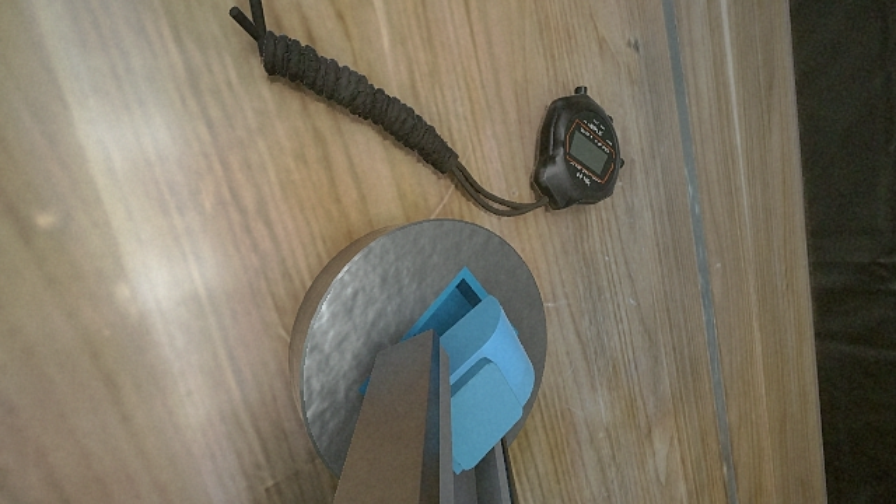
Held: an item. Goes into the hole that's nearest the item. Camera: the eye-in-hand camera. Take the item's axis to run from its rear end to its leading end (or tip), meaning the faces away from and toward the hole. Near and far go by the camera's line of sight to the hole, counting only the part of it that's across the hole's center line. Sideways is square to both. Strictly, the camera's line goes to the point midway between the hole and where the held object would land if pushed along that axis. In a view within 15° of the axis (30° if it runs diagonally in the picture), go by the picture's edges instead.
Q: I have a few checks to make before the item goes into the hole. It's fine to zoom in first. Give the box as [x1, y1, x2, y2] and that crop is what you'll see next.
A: [200, 204, 500, 504]
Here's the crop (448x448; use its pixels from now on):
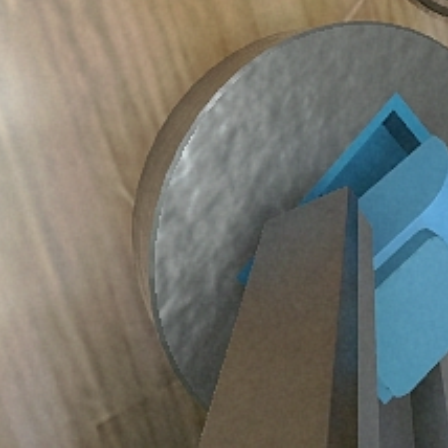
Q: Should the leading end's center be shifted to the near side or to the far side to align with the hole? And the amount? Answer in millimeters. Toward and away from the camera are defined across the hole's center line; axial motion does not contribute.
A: 1 mm to the far side
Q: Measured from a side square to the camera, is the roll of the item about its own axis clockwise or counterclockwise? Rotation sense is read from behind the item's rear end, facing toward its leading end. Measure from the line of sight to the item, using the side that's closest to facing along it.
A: Clockwise
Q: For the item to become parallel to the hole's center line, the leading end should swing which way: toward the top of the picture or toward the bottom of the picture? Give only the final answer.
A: Down
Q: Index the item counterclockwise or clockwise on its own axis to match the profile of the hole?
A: Counterclockwise
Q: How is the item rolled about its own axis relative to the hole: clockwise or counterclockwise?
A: Clockwise
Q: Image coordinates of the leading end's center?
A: (389, 241)
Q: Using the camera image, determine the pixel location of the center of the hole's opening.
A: (372, 229)
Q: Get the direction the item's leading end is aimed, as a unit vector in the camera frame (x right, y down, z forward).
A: [-0.48, -0.16, 0.86]
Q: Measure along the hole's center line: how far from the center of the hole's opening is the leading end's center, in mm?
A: 10 mm
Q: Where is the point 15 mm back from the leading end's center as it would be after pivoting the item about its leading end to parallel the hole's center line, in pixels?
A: (426, 260)
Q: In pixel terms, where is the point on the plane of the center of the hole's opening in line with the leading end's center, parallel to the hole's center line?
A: (367, 230)
